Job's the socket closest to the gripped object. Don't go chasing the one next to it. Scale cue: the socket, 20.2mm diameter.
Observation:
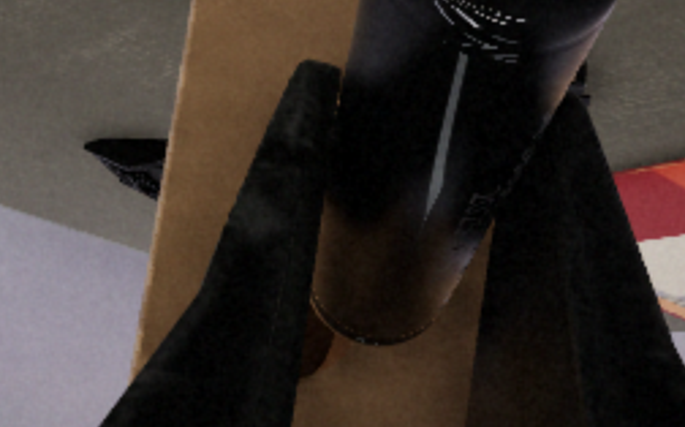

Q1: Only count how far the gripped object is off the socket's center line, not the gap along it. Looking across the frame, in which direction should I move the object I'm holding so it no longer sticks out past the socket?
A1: To the left.
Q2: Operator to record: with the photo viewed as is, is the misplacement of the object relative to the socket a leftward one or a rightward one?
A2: Rightward
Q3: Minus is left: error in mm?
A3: 10.3 mm
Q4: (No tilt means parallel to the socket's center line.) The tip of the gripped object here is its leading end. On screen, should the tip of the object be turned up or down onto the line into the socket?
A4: up
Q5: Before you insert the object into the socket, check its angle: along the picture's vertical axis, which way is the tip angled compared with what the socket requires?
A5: Down
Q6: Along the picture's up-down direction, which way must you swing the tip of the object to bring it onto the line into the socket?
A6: Upward
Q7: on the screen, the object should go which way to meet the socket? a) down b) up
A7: a
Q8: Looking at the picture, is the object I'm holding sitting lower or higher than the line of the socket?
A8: higher
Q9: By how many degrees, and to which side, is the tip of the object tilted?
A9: 8° to the right
